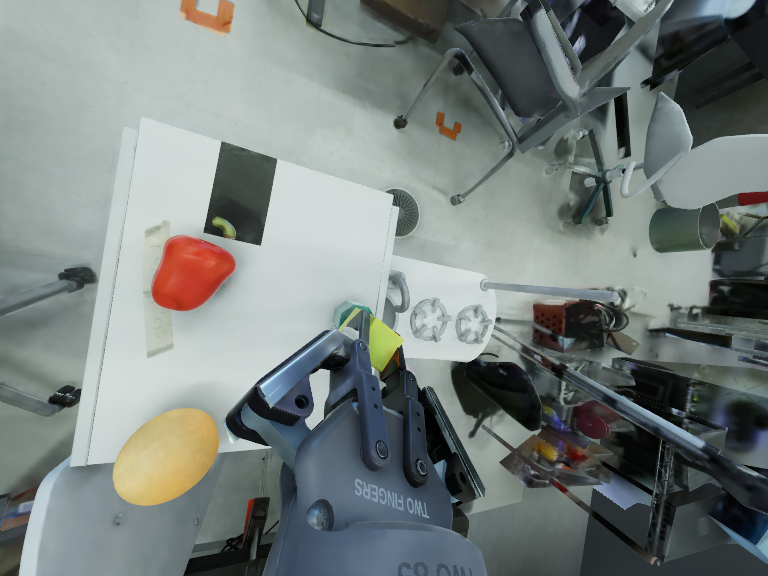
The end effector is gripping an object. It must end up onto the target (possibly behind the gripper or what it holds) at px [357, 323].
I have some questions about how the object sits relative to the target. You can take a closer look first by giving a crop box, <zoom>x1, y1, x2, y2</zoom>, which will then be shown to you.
<zoom>320, 260, 420, 360</zoom>
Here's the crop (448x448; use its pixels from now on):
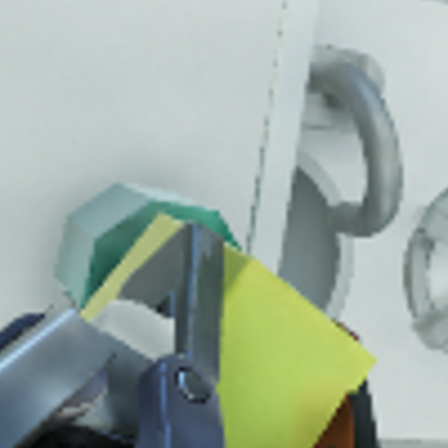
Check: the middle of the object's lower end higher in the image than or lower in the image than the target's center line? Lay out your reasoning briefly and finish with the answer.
Leading end at (168, 307), target at (169, 286)
Gap along the axis ≈ 9.3 mm
Pushed straight on, it lands at (157, 298)
Its miss has a component of 11.7 px down in the image
Scale that way ≈ 4.44 px/mm
Offset = 11.7 / 4.44 = 2.6 mm
=> Lower
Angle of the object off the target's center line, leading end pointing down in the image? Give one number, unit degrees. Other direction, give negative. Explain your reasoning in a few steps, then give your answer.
Leading end at (168, 307)
50 mm back along its center line: (244, 367)
If it were straight, that would be at (243, 368)
The difference has a component of 0.5 px up in the image
At about 5.76 px/mm, that's 0.5 / 5.76 = 0.1 mm
Its rear end leans asin(0.1 / 50) = 0° that way
=> 0
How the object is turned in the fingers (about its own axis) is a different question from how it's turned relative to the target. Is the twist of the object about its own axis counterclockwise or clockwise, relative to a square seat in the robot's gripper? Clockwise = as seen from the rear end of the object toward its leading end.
Clockwise
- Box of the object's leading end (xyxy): [70, 210, 260, 402]
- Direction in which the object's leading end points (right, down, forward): [-0.36, -0.05, 0.93]
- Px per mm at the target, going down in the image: 4.4
